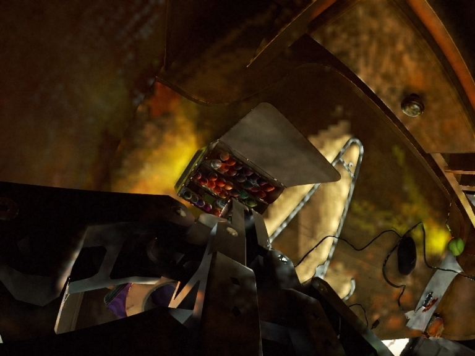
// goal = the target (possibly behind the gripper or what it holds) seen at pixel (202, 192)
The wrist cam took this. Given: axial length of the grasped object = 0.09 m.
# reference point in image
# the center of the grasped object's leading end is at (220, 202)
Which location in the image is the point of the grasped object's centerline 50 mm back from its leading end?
(231, 206)
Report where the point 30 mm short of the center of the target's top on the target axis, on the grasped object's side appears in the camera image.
(206, 195)
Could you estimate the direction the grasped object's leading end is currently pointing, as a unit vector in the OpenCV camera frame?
[-0.20, 0.04, 0.98]
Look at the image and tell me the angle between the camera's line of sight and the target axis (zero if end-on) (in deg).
11.1 deg
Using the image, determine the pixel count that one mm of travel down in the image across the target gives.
0.8
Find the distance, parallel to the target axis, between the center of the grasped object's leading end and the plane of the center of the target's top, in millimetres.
Can't tell exactly when looking along the axis: about 69 to 99 mm. A side view would settle it.
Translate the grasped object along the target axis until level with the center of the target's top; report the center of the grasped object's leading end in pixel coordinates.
(203, 190)
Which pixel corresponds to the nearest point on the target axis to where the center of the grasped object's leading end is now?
(219, 204)
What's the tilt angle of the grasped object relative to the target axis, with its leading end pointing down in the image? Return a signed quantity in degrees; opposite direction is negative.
+5.4
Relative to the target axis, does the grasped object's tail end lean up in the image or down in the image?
up
